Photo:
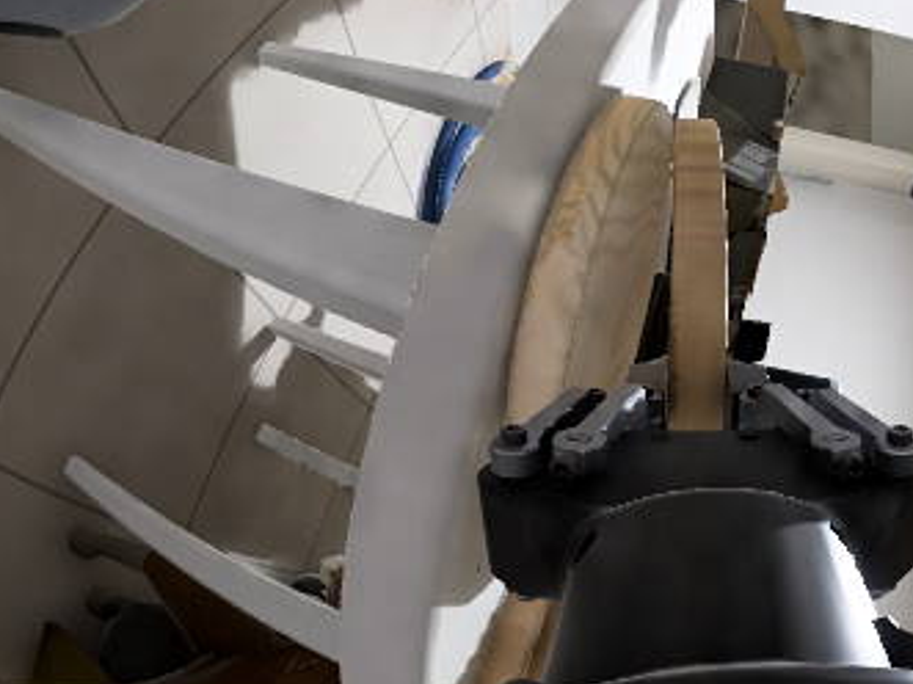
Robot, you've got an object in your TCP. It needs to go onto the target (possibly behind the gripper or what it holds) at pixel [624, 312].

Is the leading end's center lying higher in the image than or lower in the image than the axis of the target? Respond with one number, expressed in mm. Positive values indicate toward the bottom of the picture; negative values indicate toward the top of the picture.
1.4
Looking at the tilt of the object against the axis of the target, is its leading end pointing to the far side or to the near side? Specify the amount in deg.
near side, 3.3°
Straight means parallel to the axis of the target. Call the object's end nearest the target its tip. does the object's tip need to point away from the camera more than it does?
yes
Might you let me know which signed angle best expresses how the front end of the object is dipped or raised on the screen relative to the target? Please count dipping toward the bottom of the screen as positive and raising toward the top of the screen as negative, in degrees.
+12.0°
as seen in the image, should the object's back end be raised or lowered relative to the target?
it should be lowered.
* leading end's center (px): [670, 326]
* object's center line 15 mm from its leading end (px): [701, 327]
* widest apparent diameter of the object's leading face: 415 px
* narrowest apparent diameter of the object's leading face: 6 px
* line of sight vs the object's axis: 89.7°
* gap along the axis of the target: 22.8 mm
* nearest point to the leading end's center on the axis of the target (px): [670, 323]
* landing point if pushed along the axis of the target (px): [626, 316]
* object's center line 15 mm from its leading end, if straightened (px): [700, 333]
